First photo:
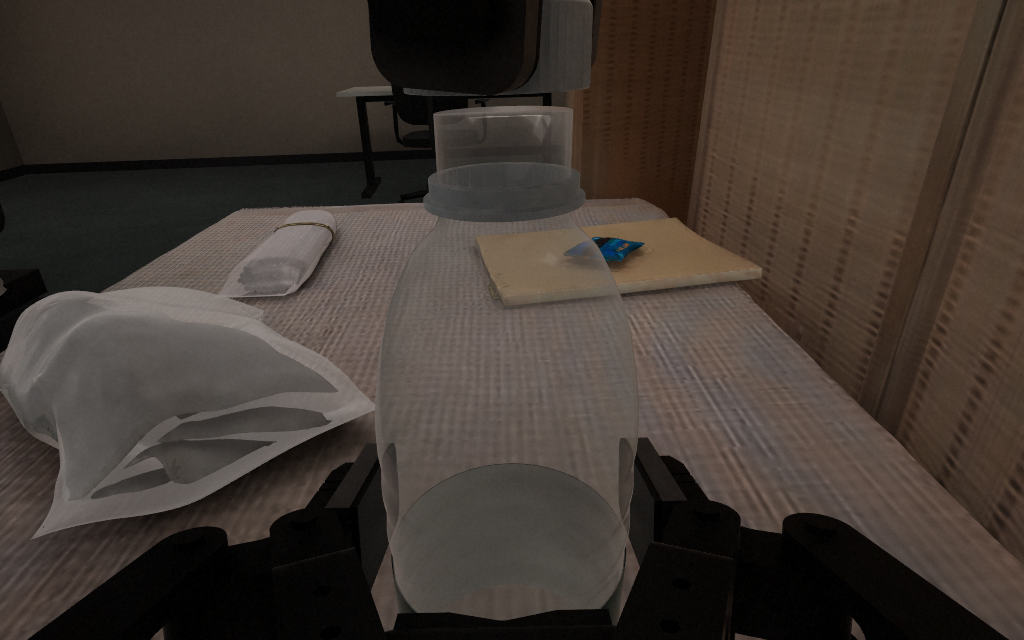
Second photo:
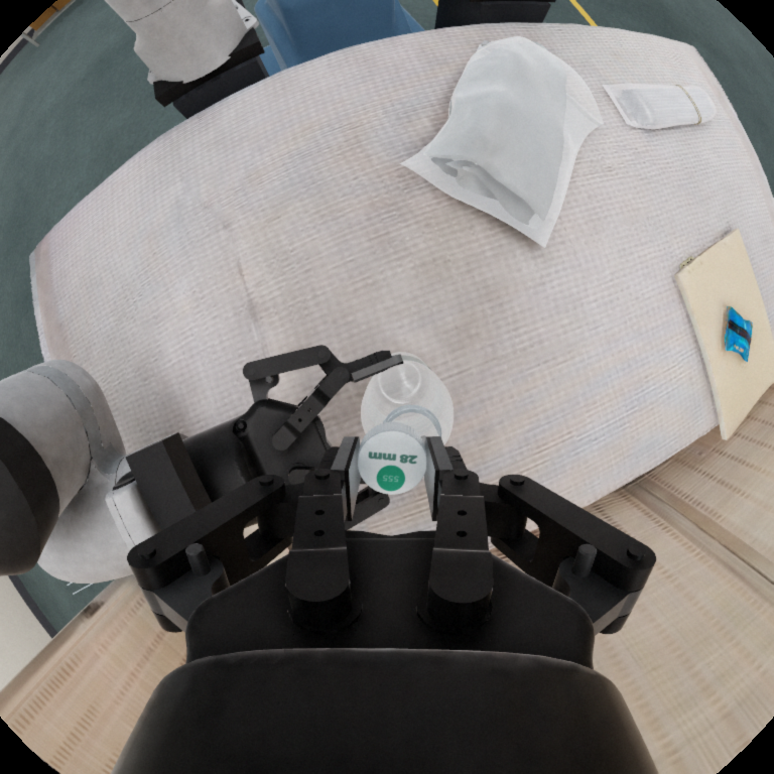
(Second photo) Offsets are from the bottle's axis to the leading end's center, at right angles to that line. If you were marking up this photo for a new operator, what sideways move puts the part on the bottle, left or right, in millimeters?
Right, 10 mm

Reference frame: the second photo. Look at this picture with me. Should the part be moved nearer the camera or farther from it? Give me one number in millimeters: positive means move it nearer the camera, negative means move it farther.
+2 mm

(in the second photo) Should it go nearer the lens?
Yes

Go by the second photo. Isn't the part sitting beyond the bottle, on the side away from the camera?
Yes
